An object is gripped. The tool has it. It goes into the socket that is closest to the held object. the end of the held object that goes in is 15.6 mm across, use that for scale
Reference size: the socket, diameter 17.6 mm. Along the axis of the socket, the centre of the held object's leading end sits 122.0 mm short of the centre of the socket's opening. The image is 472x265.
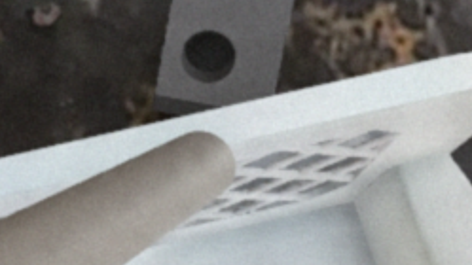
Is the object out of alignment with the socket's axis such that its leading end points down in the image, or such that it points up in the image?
down

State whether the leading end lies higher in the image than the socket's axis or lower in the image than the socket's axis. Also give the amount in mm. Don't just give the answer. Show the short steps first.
Leading end at (200, 165), socket at (208, 56)
Gap along the axis ≈ 122.0 mm
Pushed straight in, it lands at (214, 66)
Its miss has a component of 9.0 px down in the image
Scale that way ≈ 2.96 px/mm
Offset = 9.0 / 2.96 = 3.0 mm
Answer: lower, 3.0 mm
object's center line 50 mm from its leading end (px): (126, 208)
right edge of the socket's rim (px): (235, 58)
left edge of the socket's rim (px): (180, 55)
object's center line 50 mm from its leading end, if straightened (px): (189, 241)
